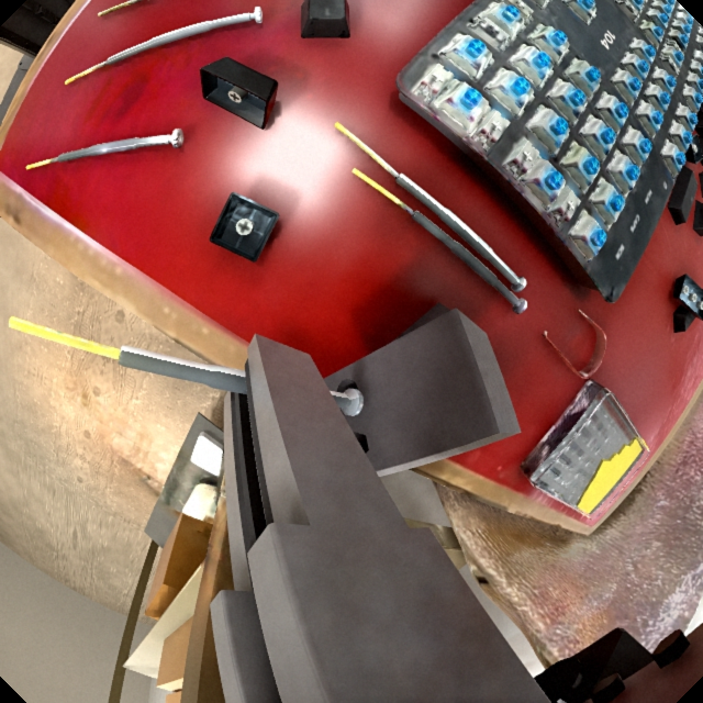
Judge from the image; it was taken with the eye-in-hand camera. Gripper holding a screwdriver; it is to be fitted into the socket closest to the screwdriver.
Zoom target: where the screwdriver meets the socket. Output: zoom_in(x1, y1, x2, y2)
zoom_in(310, 340, 420, 450)
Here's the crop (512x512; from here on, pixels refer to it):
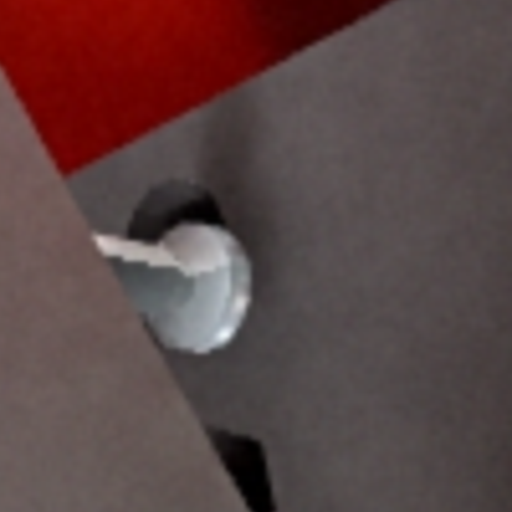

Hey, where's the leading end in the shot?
(210, 289)

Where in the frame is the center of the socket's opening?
(173, 243)

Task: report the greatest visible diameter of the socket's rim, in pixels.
133

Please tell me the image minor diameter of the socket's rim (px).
98

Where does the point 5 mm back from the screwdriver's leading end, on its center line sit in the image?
(145, 278)

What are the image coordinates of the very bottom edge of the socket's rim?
(161, 310)

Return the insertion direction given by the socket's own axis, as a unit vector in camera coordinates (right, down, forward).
[0.65, 0.21, 0.73]

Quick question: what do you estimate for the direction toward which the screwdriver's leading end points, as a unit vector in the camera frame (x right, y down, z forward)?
[0.71, 0.23, 0.66]

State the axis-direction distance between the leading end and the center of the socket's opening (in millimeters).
0.3

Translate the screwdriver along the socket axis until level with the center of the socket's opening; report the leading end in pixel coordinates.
(213, 290)

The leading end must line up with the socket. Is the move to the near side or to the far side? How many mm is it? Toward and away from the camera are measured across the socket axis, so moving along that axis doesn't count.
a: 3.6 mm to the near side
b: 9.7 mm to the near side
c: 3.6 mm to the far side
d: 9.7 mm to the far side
c

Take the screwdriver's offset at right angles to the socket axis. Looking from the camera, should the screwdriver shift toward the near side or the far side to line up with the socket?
Far side

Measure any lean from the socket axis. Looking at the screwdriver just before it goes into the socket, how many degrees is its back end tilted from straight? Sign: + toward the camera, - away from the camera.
-5°

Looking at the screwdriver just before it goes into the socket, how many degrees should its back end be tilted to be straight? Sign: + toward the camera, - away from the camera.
+5°

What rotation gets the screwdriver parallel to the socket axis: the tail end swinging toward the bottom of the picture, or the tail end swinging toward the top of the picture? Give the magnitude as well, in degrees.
1 degree down
